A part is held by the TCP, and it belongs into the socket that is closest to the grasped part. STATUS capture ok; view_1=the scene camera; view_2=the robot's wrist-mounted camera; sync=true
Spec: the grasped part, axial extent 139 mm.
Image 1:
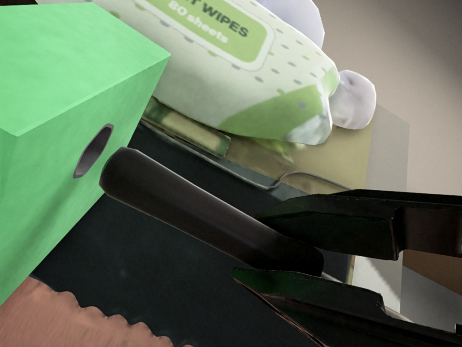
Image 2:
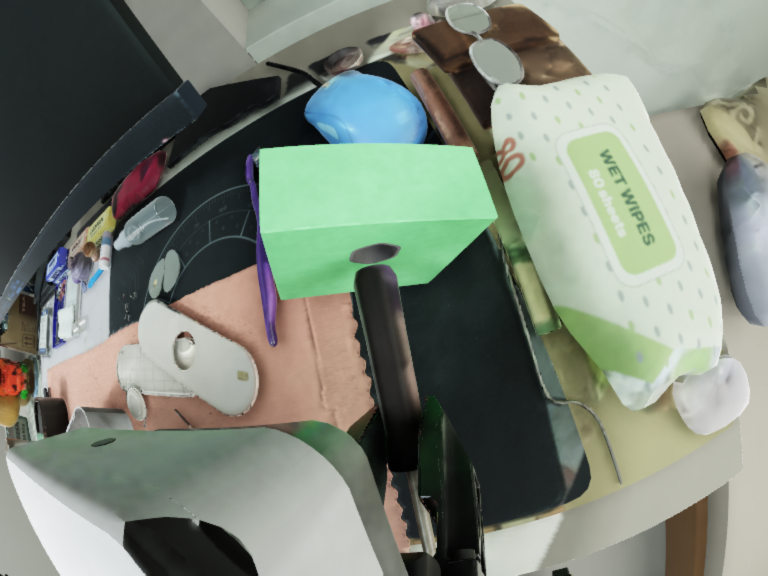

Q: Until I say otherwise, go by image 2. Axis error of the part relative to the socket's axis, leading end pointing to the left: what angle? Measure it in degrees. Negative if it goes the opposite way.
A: 1
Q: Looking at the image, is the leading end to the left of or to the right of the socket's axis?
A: left
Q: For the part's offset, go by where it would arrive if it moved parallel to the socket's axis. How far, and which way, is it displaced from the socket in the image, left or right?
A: 2.2 mm left
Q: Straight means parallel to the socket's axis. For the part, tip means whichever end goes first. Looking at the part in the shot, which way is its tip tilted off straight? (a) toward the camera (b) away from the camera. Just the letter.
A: b
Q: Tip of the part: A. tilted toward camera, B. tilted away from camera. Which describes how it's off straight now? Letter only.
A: B
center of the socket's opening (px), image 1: [94, 150]
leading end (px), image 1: [107, 163]
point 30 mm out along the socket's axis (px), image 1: [167, 193]
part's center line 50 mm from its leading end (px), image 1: [230, 230]
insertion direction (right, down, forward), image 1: [-0.84, -0.52, -0.14]
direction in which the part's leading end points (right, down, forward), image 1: [-0.86, -0.49, -0.13]
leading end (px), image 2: [372, 268]
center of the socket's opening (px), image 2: [374, 254]
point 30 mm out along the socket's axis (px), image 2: [387, 319]
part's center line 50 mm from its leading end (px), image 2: [395, 382]
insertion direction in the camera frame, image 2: [-0.18, -0.95, 0.26]
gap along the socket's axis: 6.6 mm
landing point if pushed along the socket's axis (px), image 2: [369, 254]
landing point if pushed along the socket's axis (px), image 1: [90, 154]
